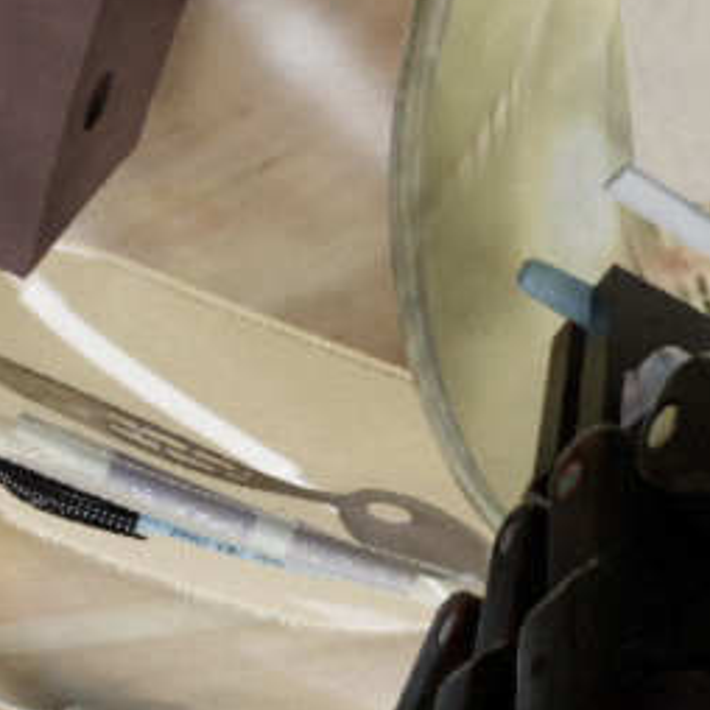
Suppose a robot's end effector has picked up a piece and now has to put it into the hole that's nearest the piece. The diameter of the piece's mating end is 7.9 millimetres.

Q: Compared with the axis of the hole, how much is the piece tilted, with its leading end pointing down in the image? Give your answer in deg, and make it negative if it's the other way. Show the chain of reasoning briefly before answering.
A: Leading end at [520, 270]
10 mm back along its center line: [573, 298]
If it were straight, that would be at [575, 291]
The difference has a component of 7.2 px down in the image
At about 6.09 px/mm, that's 7.2 / 6.09 = 1.2 mm
Its back end leans asin(1.2 / 10) = 7° that way, so its leading end points up in the image
Final answer: -7

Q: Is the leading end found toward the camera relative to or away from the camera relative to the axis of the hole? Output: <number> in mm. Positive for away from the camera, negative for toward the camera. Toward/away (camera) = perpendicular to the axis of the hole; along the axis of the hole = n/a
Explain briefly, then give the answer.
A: Leading end at [520, 270], hole at [98, 100]
Gap along the axis ≈ 72.8 mm
Pushed straight in, it lands at [94, 99]
Its miss has a component of 4.3 px toward the camera
Scale that way ≈ 1.43 px/mm
Offset = 4.3 / 1.43 = 3.0 mm
Final answer: -3.0

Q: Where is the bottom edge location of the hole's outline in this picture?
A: [86, 132]

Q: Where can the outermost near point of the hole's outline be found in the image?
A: [91, 98]

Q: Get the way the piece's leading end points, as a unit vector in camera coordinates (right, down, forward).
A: [-0.86, -0.47, -0.20]

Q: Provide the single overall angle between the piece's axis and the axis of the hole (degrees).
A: 9 degrees
